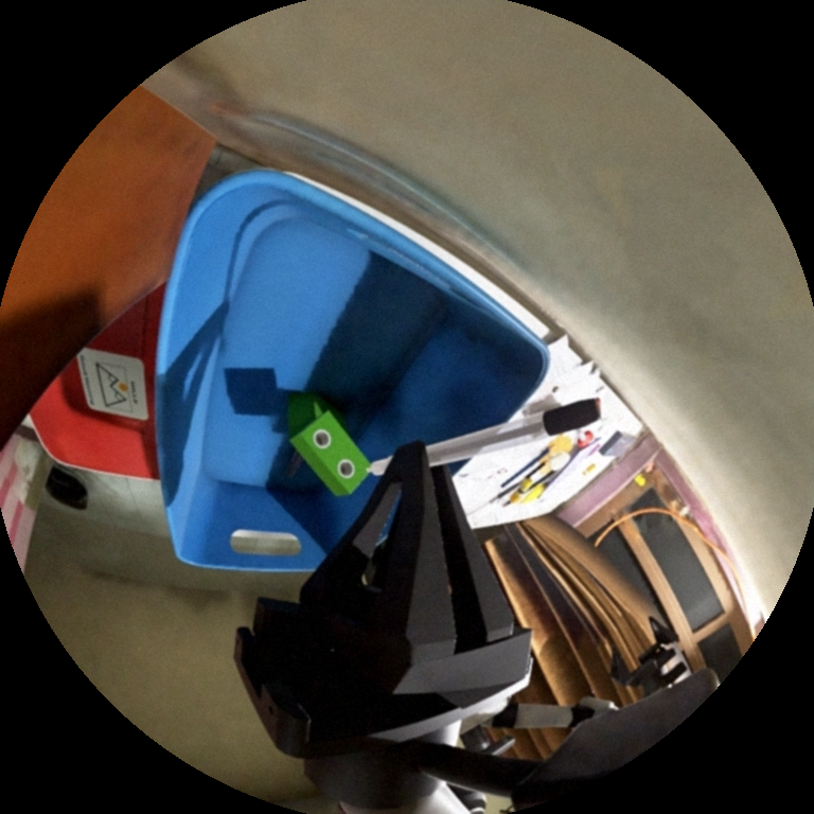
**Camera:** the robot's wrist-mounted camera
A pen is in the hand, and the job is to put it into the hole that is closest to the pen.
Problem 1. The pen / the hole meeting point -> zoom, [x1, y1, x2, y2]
[300, 410, 410, 520]
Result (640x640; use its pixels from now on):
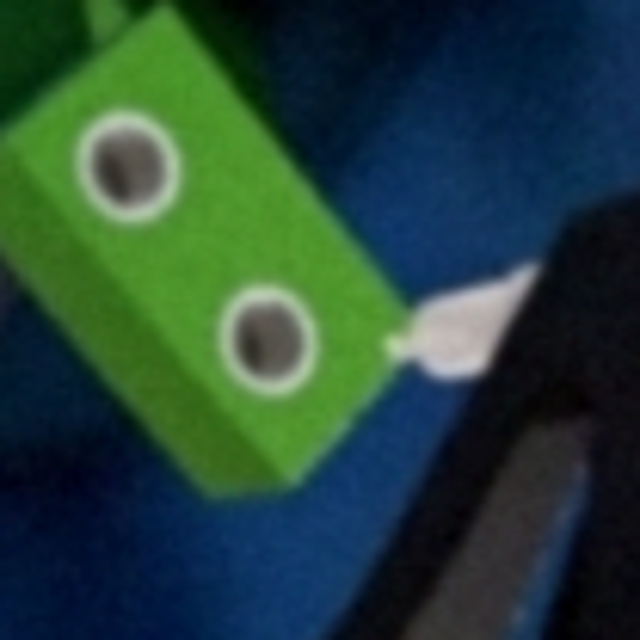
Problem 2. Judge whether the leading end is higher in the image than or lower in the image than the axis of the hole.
Lower
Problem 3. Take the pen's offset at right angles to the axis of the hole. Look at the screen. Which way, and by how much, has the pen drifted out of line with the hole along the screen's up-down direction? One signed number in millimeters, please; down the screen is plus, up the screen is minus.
+3.7 mm
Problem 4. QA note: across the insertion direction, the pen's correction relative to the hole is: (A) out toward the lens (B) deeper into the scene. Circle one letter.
B
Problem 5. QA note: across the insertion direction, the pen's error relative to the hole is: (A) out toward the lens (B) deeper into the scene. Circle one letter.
A
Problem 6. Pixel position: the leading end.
(390, 349)
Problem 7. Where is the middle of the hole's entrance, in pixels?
(269, 340)
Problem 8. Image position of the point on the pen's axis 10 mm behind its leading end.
(451, 336)
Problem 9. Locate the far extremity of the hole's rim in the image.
(305, 331)
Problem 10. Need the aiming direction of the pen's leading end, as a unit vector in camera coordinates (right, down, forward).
[-0.63, 0.29, 0.72]
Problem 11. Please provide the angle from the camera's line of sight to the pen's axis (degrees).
33
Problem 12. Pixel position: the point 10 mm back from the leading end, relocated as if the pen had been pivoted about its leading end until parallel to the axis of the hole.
(452, 334)
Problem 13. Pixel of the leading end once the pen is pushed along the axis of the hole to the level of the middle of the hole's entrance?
(247, 381)
